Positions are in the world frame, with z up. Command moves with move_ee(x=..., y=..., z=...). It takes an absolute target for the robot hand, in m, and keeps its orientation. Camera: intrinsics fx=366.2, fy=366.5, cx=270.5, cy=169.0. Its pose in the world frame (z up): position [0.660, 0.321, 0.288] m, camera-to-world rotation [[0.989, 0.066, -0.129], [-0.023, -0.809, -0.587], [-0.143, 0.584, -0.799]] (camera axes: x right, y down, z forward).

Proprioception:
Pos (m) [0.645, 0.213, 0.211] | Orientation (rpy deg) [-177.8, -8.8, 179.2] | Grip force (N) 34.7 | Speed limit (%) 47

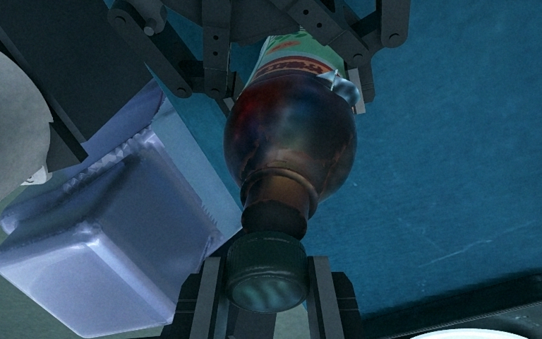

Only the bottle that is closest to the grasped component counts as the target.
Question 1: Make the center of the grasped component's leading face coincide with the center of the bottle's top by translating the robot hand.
move_ee(x=0.646, y=0.218, z=0.201)

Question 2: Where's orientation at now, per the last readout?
[-177.8, -8.8, 179.2]

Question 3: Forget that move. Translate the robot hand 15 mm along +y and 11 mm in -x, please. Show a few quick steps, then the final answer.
Now at [0.645, 0.213, 0.211]
Move by [-0.011, 0.015, 0.000]
x: 0.645 - 0.011 = 0.634
y: 0.213 + 0.015 = 0.228
z: 0.211 + 0.000 = 0.211
Answer: move_ee(x=0.634, y=0.228, z=0.211)
